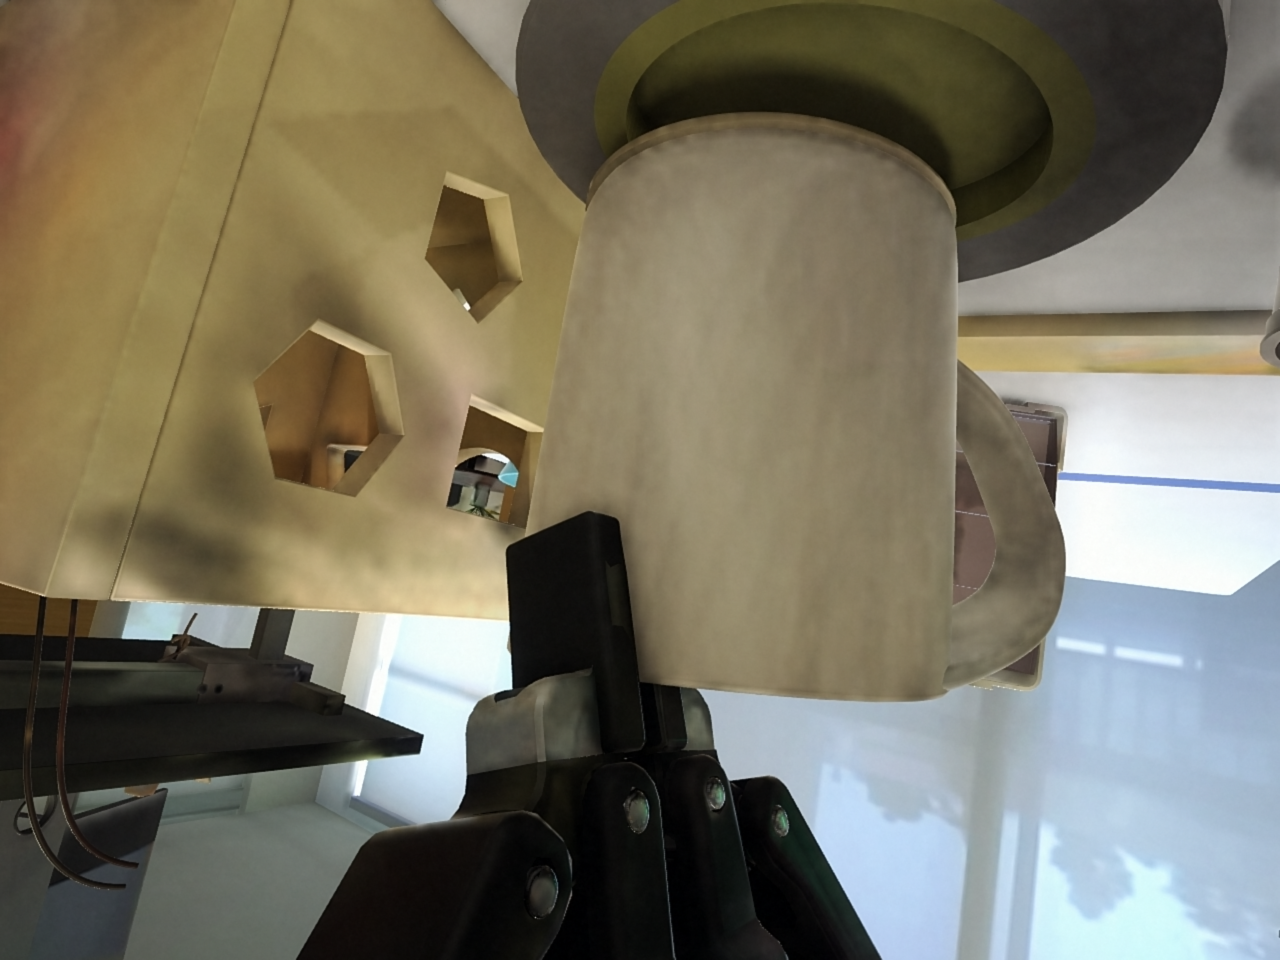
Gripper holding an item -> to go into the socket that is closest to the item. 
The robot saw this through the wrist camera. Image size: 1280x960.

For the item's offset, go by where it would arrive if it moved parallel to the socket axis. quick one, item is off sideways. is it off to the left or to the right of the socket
to the left
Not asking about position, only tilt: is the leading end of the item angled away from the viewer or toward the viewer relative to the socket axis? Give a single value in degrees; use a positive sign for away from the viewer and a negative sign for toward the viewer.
2
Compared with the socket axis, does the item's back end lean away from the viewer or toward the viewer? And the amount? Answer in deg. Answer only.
toward, 2 degrees
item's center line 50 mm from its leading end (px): [742, 430]
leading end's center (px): [763, 226]
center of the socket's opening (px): [825, 157]
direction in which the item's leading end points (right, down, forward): [0.13, -0.97, 0.19]
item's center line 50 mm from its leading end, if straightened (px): [729, 431]
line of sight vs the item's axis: 59 degrees
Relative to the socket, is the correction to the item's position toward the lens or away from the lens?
Toward the lens
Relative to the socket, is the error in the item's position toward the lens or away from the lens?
Away from the lens
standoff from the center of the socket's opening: 9.0 mm
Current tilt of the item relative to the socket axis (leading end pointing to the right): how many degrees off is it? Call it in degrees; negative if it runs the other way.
-3
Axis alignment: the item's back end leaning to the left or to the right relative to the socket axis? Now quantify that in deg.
right, 3 degrees
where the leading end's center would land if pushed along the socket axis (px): [769, 191]
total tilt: 4 degrees
